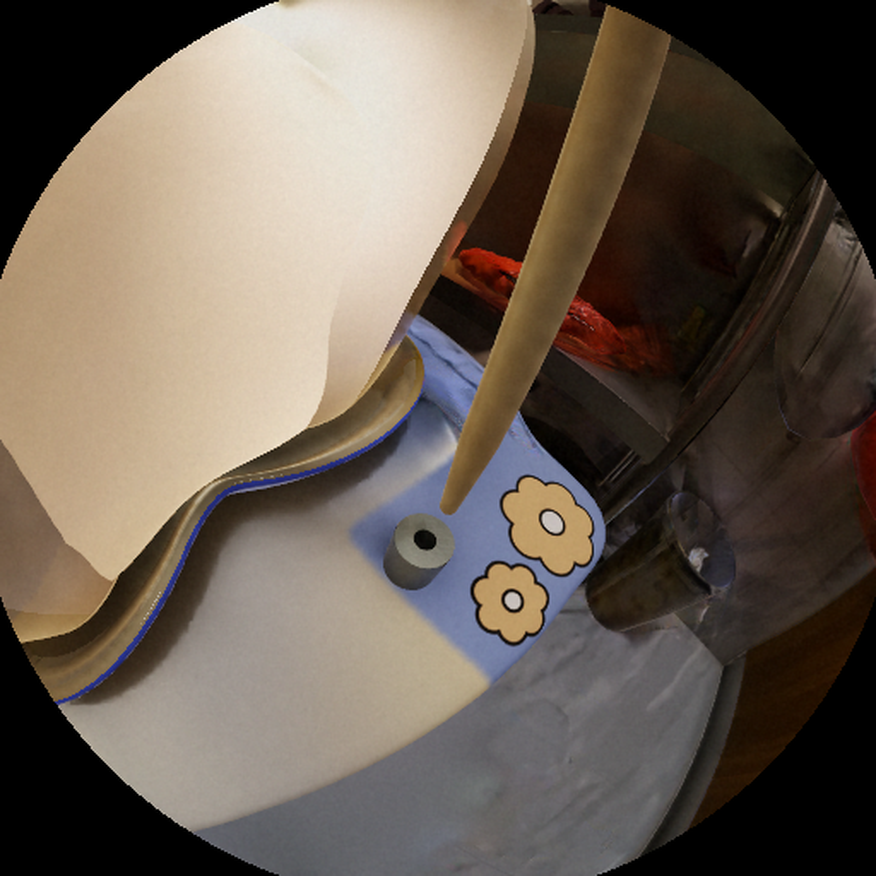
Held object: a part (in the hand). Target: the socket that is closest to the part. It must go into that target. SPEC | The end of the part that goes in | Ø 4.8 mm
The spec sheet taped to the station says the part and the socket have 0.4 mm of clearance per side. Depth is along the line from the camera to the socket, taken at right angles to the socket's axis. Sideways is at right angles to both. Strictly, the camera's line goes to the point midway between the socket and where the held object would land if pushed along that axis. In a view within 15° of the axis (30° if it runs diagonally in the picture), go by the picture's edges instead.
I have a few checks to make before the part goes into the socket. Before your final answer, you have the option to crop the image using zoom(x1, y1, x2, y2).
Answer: zoom(360, 430, 540, 610)
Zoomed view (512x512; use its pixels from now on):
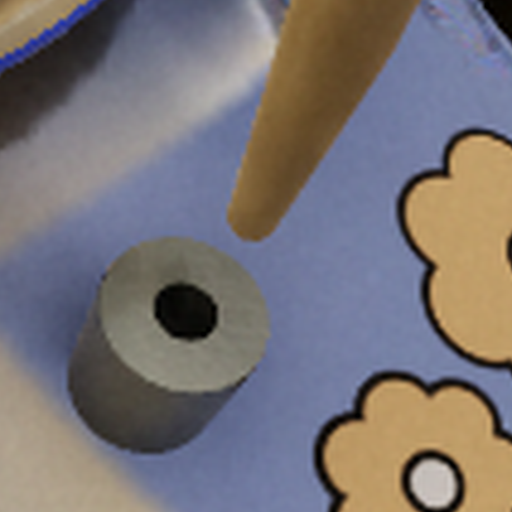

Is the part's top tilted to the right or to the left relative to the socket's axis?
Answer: Left

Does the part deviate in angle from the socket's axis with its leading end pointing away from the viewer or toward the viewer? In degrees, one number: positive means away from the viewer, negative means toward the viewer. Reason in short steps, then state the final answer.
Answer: If it were straight, the part would be seen about 38° from end-on
It's seen about 31° from end-on
Its top leans 38 - 31 = 7° toward the viewer, so its leading end points away from the viewer
Final answer: +7

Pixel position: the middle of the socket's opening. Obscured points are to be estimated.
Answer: (186, 311)

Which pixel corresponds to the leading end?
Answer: (249, 223)

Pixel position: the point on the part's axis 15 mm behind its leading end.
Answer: (307, 100)

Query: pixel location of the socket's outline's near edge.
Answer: (170, 336)

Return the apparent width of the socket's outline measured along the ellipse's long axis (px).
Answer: 67 px

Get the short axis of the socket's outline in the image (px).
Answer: 56 px

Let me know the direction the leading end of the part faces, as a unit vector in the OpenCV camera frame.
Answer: [-0.20, 0.64, 0.74]

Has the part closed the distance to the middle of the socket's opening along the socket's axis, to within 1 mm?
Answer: No

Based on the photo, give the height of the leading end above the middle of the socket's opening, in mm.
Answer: 14.7 mm

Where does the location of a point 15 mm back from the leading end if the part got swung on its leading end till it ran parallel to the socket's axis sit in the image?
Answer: (329, 86)

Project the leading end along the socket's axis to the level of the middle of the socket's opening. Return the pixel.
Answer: (193, 316)
